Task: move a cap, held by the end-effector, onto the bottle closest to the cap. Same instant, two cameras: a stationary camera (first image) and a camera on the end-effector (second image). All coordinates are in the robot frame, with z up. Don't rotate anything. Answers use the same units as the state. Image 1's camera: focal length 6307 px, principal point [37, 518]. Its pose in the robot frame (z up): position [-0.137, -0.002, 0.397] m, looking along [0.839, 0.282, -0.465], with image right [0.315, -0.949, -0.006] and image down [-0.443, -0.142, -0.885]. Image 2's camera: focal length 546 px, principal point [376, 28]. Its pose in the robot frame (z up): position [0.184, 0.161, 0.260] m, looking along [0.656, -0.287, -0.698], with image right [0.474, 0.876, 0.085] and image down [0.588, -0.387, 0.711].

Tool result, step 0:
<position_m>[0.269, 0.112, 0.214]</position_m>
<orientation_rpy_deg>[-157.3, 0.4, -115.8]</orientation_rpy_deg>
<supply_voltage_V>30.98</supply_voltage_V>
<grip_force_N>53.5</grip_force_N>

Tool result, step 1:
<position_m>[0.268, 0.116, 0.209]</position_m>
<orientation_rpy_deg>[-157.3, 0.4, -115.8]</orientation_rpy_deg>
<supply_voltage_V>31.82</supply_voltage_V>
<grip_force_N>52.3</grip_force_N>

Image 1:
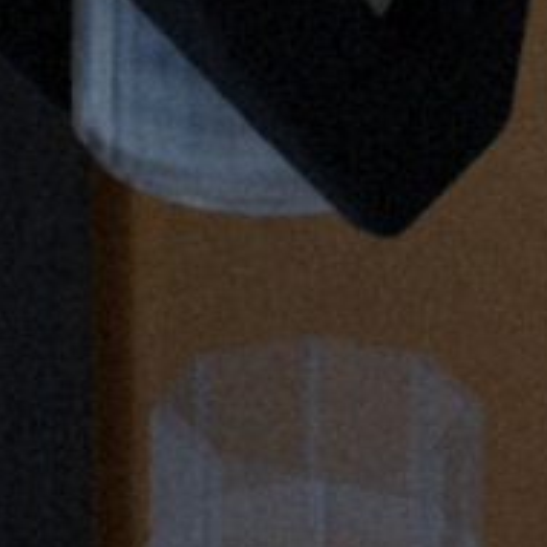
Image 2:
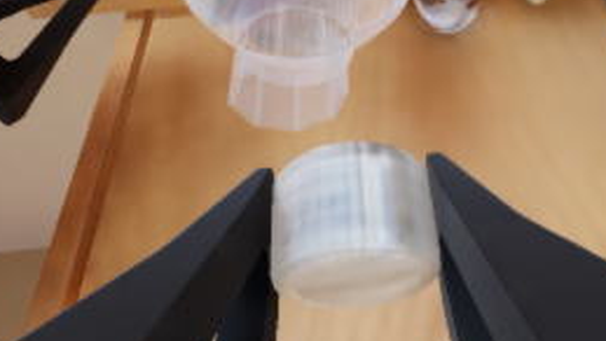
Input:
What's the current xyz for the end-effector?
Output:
[0.268, 0.116, 0.209]
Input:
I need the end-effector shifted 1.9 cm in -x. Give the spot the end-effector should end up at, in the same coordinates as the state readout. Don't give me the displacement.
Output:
[0.249, 0.116, 0.209]
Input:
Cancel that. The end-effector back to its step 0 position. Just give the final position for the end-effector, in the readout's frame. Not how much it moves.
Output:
[0.269, 0.112, 0.214]
